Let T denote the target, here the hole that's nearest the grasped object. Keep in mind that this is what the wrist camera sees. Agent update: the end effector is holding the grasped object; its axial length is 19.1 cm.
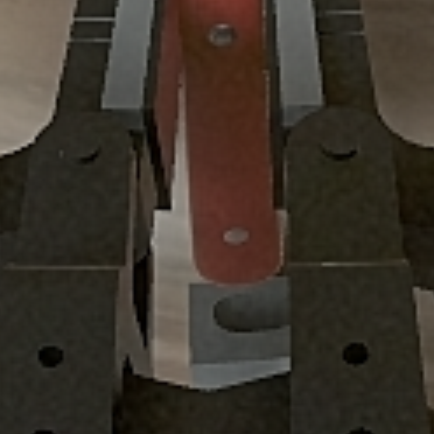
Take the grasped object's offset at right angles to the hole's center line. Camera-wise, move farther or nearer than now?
Farther
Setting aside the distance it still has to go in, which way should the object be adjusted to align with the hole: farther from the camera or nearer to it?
Farther
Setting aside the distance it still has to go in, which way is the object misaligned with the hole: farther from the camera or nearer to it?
Nearer
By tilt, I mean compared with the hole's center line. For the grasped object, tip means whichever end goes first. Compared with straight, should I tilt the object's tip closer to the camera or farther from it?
Closer to the camera.
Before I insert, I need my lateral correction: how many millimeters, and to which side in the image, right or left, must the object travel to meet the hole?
3 mm, right
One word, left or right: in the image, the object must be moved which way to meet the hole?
right
